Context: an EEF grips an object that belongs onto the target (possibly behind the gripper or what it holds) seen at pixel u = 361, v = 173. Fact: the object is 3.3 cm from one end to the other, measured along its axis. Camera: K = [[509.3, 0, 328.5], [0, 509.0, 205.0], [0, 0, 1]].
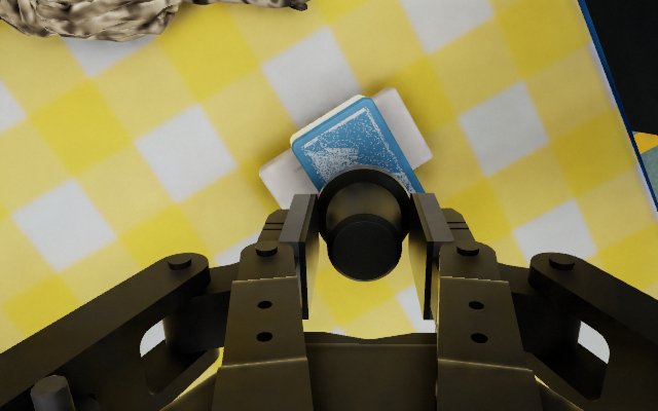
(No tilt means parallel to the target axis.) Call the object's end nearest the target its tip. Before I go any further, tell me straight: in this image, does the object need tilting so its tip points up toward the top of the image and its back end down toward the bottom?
No
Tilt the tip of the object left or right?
Left
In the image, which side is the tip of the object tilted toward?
Right
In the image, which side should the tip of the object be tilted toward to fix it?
Left
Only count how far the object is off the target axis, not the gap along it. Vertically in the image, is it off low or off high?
Low
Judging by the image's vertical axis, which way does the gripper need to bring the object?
Up
